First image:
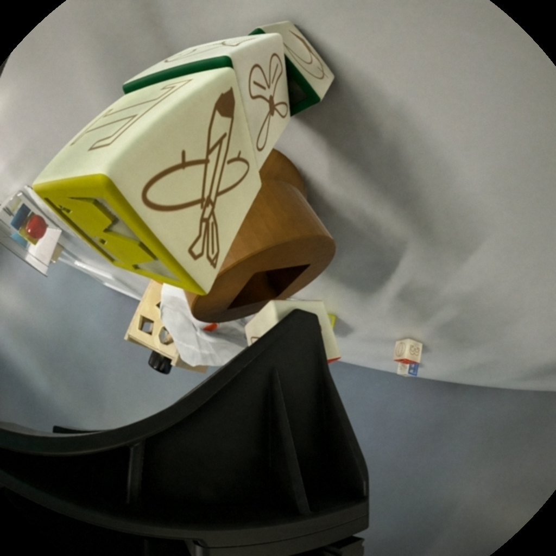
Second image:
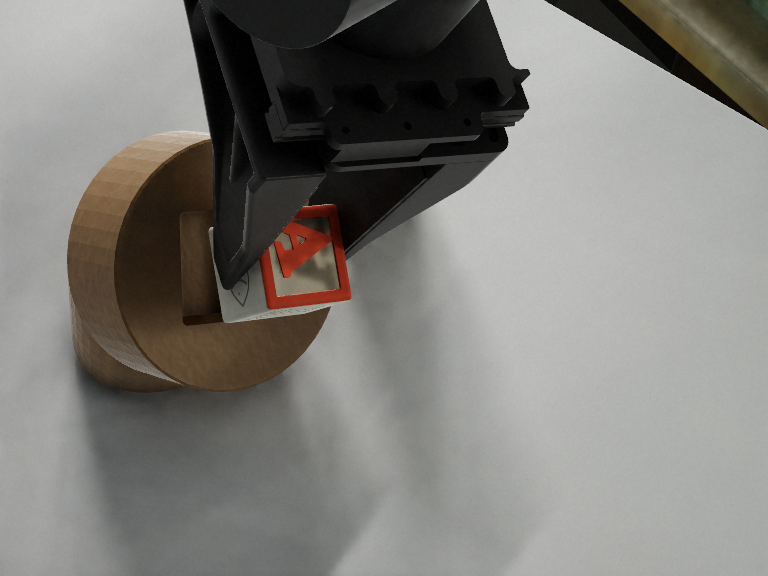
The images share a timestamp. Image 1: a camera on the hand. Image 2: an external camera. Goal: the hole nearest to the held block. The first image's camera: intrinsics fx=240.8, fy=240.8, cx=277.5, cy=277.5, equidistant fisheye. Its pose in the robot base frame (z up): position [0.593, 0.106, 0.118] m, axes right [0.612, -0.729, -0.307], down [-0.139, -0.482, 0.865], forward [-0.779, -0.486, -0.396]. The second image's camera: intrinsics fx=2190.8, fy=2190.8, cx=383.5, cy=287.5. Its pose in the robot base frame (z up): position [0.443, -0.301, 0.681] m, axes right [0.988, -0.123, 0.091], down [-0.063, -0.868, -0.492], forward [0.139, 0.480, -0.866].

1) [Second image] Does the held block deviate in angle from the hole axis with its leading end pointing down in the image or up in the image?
Down
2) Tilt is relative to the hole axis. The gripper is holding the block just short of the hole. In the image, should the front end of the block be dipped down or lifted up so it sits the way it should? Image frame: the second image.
up
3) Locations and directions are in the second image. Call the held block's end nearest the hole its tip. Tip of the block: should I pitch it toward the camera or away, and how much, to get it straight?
Toward, 4°
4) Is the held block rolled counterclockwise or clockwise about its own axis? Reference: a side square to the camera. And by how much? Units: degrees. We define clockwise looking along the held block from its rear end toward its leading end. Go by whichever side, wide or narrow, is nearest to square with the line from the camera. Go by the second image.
Clockwise, 9°
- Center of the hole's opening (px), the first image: [268, 287]
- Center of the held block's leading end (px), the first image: [282, 313]
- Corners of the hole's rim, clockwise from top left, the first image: [254, 272], [311, 263], [277, 297], [225, 310]
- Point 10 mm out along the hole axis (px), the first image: [276, 304]
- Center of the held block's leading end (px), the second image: [256, 271]
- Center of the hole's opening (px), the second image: [231, 264]
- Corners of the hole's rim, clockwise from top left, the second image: [179, 212], [278, 204], [281, 315], [182, 327]
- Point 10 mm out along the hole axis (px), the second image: [246, 268]
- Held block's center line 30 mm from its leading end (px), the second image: [302, 256]
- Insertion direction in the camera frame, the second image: [-0.54, -0.11, 0.83]
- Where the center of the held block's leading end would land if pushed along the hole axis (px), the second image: [232, 266]
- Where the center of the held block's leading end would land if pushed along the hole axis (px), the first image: [269, 286]
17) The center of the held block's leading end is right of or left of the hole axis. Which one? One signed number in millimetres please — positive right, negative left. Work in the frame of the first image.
0.6
